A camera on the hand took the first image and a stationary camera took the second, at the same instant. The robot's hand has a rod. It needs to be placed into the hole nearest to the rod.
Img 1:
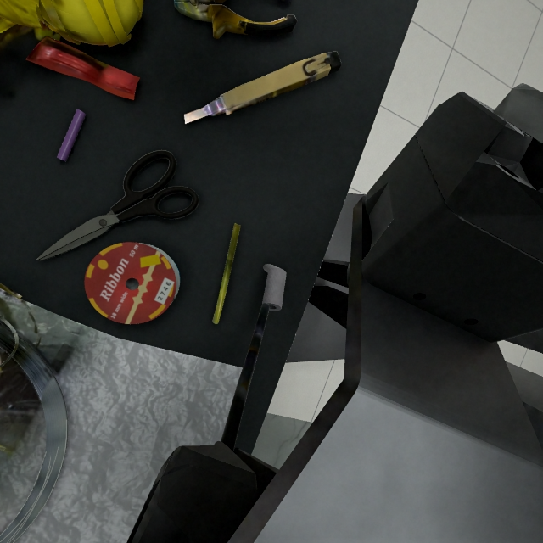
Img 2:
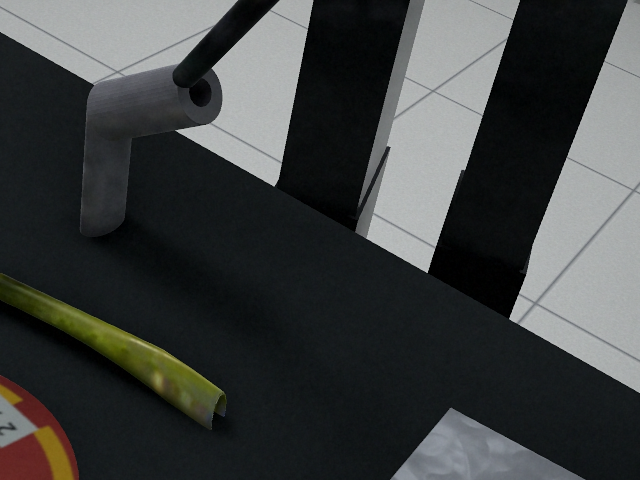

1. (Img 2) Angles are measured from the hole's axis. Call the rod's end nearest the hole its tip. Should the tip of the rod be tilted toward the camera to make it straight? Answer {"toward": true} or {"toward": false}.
{"toward": true}
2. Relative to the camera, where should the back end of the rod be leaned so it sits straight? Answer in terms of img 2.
Away from the camera
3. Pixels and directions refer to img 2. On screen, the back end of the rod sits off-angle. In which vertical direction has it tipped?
Up
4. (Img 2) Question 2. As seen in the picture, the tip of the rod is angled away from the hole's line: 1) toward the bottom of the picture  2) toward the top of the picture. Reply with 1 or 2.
1
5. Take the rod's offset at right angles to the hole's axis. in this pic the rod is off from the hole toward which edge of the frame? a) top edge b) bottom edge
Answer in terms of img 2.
a
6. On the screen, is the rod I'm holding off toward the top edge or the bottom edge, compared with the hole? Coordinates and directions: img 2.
top
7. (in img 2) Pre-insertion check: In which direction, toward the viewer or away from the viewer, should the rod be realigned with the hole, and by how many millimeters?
Away from the viewer, 8.0 mm
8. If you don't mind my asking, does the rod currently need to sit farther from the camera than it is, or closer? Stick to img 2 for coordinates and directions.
farther
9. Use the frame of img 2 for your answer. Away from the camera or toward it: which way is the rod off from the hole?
toward
